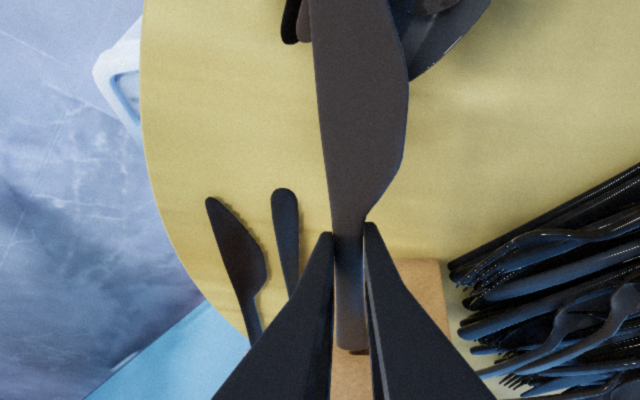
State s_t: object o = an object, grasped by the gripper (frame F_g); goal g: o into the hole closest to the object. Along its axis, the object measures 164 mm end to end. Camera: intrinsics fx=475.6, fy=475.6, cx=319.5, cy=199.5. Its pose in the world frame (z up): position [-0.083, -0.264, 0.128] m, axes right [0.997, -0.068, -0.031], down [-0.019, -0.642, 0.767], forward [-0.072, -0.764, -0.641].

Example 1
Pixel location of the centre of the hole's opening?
(365, 349)

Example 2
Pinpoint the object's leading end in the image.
(352, 346)

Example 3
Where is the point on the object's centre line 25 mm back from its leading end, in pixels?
(351, 314)

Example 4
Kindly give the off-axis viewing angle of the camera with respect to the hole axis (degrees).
22

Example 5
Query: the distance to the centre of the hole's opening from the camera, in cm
21.4 cm

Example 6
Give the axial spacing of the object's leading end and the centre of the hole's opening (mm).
8.6

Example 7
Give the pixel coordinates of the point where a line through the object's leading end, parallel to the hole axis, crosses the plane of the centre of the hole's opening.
(353, 354)

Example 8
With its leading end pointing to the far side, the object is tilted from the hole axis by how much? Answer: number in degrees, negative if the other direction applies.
-4

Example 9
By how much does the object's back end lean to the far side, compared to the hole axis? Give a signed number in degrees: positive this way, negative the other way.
4

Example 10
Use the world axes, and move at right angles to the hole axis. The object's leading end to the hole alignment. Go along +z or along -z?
-z

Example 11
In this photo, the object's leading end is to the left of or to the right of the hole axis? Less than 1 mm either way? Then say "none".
left

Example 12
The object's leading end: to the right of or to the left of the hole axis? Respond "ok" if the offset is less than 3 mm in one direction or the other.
left

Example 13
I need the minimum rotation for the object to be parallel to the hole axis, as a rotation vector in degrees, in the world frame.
[4, 0, 0]

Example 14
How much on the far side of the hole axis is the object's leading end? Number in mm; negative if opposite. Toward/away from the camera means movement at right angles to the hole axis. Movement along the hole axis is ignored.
-2.0

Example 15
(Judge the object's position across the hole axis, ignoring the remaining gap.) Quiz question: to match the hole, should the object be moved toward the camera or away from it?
Away from it

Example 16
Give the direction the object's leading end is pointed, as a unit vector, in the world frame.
[0.00, -1.00, 0.07]

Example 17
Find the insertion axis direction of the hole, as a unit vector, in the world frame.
[0.00, -1.00, 0.00]

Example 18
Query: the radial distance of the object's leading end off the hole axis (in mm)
5.5
